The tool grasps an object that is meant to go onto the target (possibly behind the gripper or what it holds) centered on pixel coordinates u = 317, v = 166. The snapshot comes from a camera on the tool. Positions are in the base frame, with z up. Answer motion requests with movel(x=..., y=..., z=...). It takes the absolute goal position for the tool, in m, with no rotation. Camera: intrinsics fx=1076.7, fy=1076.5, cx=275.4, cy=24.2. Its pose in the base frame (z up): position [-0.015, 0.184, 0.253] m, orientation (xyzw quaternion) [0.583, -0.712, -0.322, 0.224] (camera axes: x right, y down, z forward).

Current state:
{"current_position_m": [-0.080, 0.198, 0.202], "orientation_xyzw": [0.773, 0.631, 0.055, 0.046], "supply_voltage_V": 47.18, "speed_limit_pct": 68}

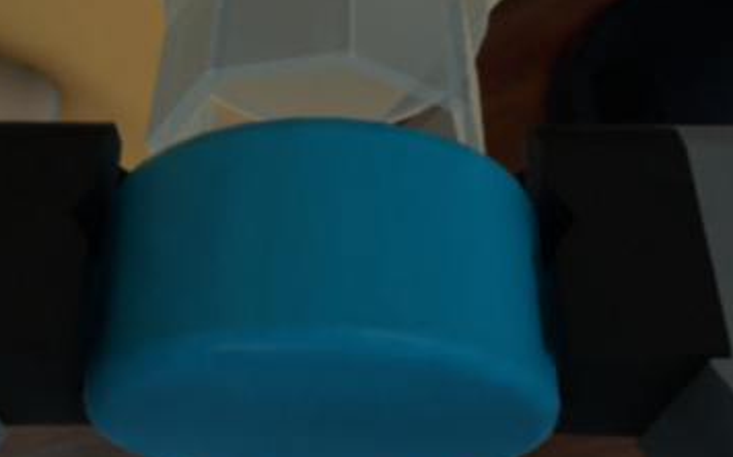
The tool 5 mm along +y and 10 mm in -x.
movel(x=-0.090, y=0.203, z=0.202)
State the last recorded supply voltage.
47.18 V
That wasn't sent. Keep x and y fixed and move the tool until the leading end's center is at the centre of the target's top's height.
movel(x=-0.080, y=0.198, z=0.199)
